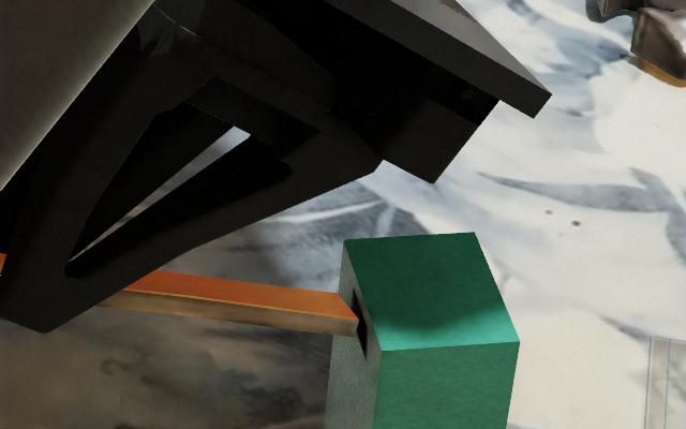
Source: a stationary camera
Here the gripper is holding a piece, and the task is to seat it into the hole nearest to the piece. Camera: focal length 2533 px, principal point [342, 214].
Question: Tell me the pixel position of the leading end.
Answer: [346, 314]

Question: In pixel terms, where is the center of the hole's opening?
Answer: [359, 324]

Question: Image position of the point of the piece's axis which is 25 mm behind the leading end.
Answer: [256, 304]

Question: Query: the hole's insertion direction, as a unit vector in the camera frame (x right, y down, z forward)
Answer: [0.97, -0.06, 0.22]

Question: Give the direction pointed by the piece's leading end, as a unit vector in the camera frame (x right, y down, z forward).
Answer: [0.76, 0.11, 0.64]

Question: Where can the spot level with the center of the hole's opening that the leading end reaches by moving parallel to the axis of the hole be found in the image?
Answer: [359, 313]

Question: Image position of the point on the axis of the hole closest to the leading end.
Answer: [346, 325]

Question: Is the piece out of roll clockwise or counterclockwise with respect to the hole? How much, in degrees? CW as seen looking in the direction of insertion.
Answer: 2.7° counterclockwise

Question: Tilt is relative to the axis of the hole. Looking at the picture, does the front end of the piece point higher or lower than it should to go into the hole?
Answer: lower

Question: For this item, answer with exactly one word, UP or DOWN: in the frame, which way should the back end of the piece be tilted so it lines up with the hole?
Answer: DOWN

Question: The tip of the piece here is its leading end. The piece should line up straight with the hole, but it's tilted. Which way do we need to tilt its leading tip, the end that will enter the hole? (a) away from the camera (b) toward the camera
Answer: b

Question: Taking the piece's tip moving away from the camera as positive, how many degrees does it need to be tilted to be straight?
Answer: -27.9°

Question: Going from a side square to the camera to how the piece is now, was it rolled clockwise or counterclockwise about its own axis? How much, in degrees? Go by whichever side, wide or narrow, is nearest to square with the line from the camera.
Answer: 31.8° clockwise
